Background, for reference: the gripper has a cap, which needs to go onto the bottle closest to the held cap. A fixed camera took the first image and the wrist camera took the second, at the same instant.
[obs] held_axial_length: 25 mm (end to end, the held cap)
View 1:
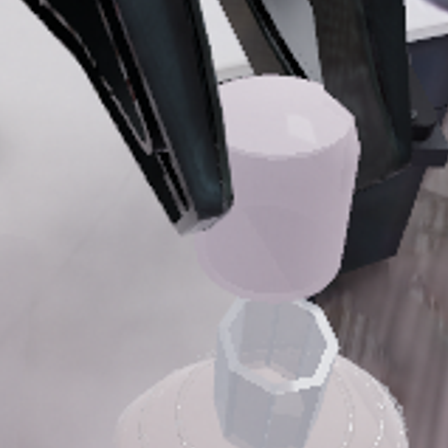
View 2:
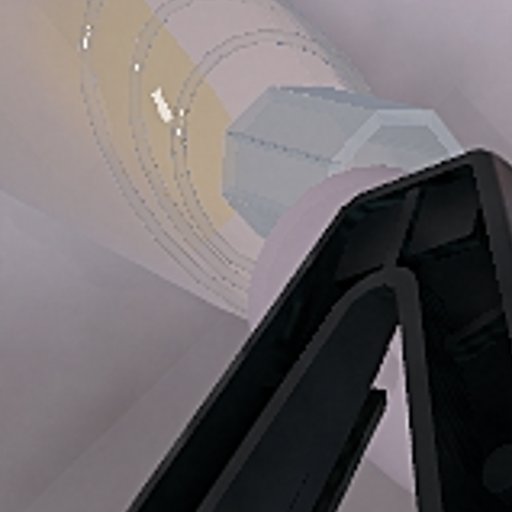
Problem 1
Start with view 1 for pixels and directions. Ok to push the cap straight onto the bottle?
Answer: No. Tilt the cap's tail end 4 degrees right and 4 degrees toward the camera, pivoting on its leading end. Shift the cap 0.34 cm right and 0.97 cm toward the camera. Then push it straight on.
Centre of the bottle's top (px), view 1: [277, 336]
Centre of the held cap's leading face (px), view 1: [267, 245]
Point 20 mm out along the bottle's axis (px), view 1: [295, 239]
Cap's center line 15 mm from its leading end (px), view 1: [271, 162]
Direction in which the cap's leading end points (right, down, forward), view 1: [0.05, 0.84, 0.53]
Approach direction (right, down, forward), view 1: [0.00, 0.80, 0.60]
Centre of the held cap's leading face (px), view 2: [361, 285]
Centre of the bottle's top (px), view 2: [398, 193]
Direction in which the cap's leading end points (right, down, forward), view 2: [-0.58, -0.20, 0.79]
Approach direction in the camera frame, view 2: [-0.63, -0.11, 0.77]
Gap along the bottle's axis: 0.71 cm
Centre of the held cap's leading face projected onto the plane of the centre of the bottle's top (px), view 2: [318, 267]
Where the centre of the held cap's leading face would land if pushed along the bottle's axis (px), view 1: [263, 276]
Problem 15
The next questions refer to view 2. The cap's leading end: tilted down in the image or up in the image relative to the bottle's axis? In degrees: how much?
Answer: 5 degrees up
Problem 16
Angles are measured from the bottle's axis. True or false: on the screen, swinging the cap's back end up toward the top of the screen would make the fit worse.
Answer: False
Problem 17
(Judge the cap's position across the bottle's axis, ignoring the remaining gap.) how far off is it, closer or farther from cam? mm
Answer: closer, 5.5 mm
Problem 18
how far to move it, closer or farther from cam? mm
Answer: farther, 5.5 mm
